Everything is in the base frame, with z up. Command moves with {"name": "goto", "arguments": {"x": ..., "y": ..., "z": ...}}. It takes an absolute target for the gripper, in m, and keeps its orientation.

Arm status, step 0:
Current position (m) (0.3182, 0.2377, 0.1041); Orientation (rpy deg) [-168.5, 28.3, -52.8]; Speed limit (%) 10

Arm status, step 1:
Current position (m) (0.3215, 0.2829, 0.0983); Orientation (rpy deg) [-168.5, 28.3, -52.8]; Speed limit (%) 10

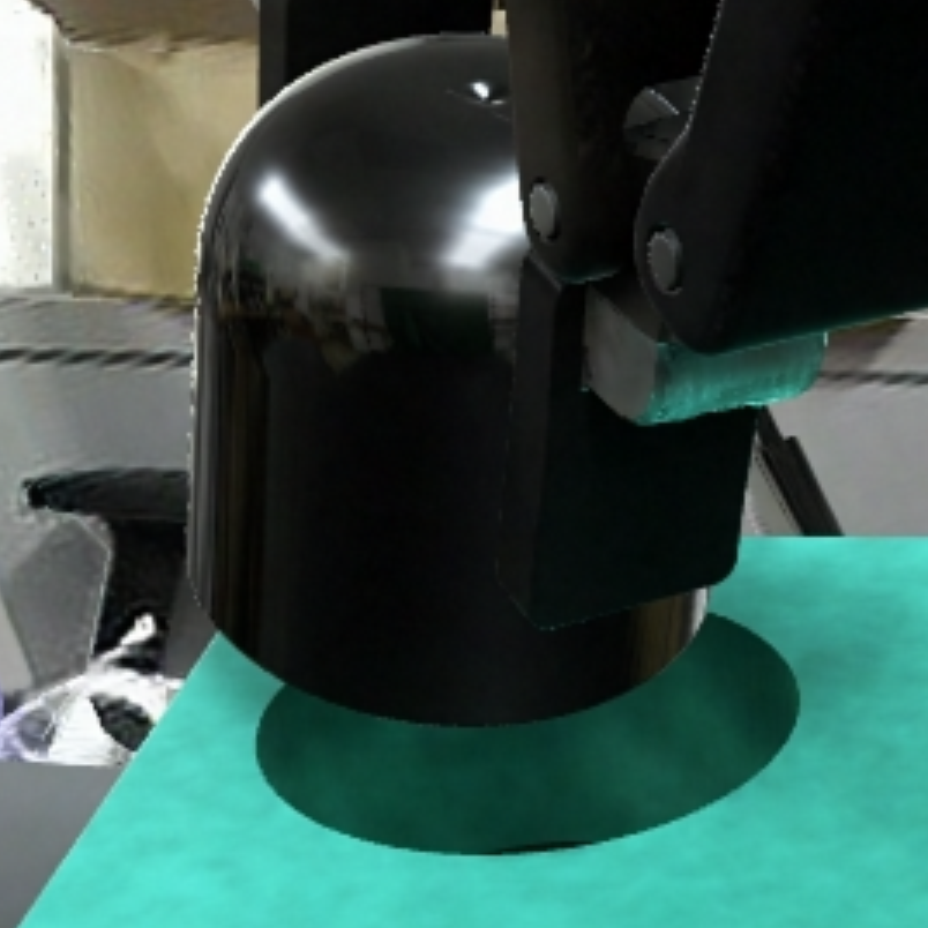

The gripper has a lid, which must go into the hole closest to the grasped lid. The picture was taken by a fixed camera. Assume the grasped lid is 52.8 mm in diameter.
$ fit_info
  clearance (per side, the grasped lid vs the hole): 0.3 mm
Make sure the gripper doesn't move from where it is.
{"name": "goto", "arguments": {"x": 0.3215, "y": 0.2829, "z": 0.0983}}

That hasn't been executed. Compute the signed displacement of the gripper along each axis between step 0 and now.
(0.0033, 0.0452, -0.0058)

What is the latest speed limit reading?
10%

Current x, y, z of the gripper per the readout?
(0.3215, 0.2829, 0.0983)
